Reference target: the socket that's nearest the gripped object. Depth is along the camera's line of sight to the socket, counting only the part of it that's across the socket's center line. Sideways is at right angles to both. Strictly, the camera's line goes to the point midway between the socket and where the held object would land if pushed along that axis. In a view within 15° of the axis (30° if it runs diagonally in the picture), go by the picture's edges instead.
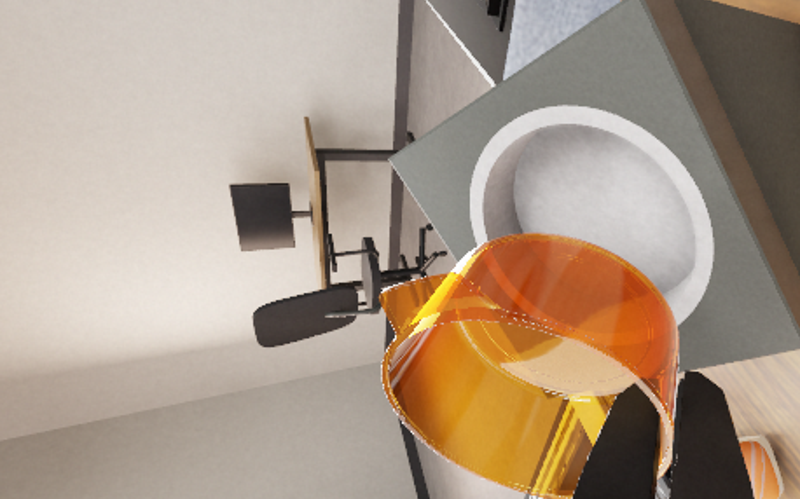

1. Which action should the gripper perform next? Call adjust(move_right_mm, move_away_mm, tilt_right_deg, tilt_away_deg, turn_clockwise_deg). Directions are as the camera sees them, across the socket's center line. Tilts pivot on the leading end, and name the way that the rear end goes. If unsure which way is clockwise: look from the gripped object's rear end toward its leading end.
adjust(-13.8, -17.5, -12, -2, 0)
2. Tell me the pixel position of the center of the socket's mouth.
(581, 238)
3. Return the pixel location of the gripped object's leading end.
(562, 324)
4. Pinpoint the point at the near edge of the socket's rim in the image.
(648, 154)
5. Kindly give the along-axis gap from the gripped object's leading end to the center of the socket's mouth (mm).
21.7
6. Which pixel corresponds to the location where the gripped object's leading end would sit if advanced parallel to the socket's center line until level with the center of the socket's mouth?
(586, 291)
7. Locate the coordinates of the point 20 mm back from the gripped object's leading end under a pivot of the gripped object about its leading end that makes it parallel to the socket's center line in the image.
(534, 361)
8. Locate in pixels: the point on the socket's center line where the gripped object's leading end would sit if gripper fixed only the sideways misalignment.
(555, 267)
